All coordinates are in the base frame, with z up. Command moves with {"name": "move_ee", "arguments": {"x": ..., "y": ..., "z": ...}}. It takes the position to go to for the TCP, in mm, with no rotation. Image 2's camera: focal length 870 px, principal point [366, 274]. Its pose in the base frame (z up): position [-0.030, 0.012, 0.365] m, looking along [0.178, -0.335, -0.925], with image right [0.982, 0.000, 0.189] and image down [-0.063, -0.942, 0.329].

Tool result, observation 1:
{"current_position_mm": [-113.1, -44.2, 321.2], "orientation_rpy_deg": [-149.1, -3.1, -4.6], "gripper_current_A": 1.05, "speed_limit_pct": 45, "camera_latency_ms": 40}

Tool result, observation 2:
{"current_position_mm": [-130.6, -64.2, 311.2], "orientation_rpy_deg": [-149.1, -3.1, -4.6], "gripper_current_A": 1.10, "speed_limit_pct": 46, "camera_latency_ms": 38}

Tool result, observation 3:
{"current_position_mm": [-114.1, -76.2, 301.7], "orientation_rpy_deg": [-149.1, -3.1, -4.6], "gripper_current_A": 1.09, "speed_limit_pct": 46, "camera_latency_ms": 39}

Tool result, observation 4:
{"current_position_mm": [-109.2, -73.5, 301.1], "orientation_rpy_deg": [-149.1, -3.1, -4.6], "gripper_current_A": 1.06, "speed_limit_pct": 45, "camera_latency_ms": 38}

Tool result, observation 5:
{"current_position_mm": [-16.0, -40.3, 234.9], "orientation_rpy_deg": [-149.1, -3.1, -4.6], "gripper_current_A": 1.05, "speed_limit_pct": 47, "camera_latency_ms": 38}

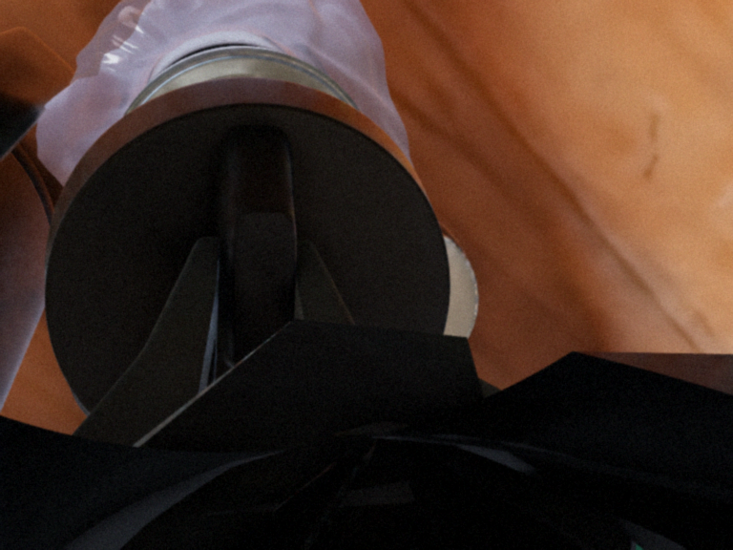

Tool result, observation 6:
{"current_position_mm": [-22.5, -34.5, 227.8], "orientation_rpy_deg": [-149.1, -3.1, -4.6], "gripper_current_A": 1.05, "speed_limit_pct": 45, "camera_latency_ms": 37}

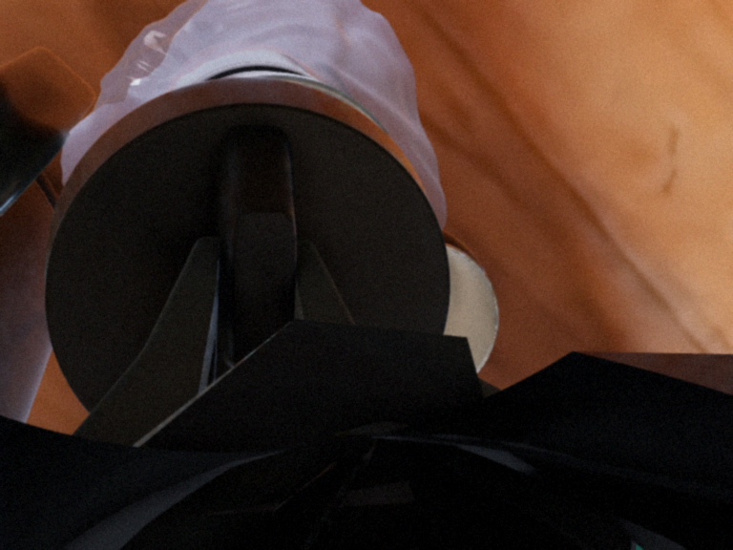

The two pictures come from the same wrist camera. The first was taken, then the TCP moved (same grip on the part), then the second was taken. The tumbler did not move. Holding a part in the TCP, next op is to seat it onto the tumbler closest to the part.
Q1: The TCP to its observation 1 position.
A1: {"name": "move_ee", "arguments": {"x": -113.1, "y": -44.2, "z": 321.2}}
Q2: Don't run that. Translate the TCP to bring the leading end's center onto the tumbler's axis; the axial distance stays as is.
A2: {"name": "move_ee", "arguments": {"x": -12.7, "y": -37.9, "z": 227.8}}
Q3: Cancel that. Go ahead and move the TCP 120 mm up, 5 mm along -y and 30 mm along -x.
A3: {"name": "move_ee", "arguments": {"x": -52.5, "y": -39.5, "z": 347.8}}
